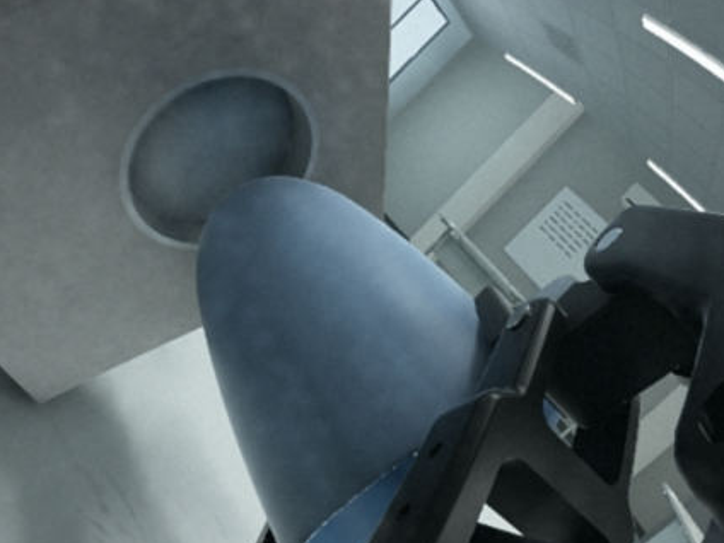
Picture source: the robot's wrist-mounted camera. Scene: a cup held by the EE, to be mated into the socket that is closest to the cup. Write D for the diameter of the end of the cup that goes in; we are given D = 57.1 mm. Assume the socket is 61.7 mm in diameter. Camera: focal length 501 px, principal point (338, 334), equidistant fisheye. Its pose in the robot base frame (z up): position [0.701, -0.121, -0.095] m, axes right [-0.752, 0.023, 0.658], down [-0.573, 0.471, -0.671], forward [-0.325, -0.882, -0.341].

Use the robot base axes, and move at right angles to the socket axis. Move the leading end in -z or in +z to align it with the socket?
+z
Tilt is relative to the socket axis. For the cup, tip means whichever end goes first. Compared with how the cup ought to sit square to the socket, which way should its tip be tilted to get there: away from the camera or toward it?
Toward it
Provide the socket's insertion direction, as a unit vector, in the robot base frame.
[0.61, -0.79, 0.00]
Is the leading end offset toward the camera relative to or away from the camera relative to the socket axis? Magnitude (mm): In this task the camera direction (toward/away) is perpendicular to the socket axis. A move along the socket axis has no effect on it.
32.1 mm away
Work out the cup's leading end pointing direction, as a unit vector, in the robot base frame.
[0.55, -0.84, -0.04]
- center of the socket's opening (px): (224, 166)
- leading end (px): (263, 233)
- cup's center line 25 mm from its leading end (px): (290, 275)
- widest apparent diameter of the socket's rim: 196 px
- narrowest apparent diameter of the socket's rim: 153 px
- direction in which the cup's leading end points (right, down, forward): [-0.46, -0.68, 0.57]
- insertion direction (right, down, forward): [-0.48, -0.72, 0.50]
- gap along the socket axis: 3.2 mm
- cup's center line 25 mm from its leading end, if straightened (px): (292, 279)
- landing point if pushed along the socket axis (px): (259, 228)
